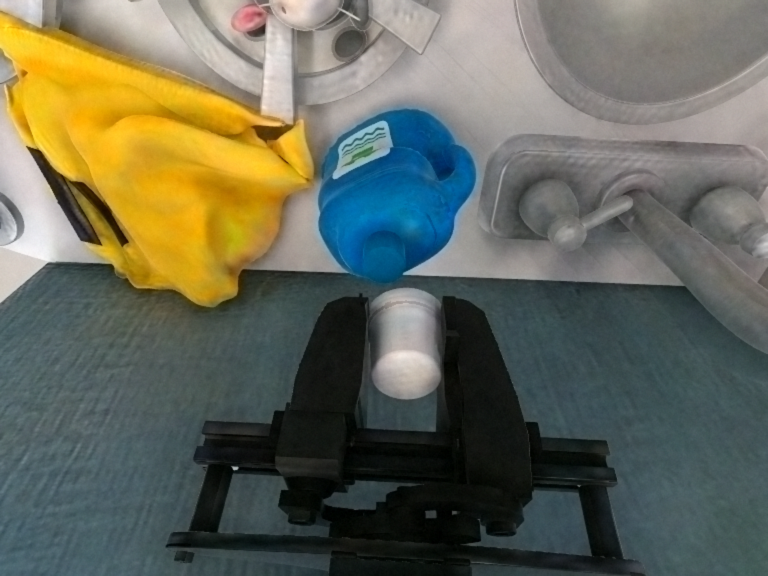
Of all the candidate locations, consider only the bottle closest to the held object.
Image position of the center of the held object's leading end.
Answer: (405, 319)
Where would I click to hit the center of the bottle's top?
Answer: (384, 266)
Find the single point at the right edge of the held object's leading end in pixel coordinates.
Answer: (446, 319)
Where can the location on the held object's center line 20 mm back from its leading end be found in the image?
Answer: (406, 366)
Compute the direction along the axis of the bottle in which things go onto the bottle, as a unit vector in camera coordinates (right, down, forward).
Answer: [0.00, -0.58, 0.82]
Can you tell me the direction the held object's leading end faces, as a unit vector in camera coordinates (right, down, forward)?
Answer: [0.03, -0.58, 0.81]
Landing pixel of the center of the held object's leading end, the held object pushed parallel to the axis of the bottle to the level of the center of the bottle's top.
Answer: (403, 275)
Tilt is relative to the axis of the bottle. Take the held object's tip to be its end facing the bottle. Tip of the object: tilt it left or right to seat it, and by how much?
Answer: Left by 2°
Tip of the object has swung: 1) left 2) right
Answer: 2
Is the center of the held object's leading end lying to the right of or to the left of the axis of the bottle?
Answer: Right
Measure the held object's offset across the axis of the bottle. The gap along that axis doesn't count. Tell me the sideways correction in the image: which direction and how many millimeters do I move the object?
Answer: Left, 6.7 mm
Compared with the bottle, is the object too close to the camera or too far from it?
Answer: Too far
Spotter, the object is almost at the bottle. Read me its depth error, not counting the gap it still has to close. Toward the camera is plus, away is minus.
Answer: -4.1 mm
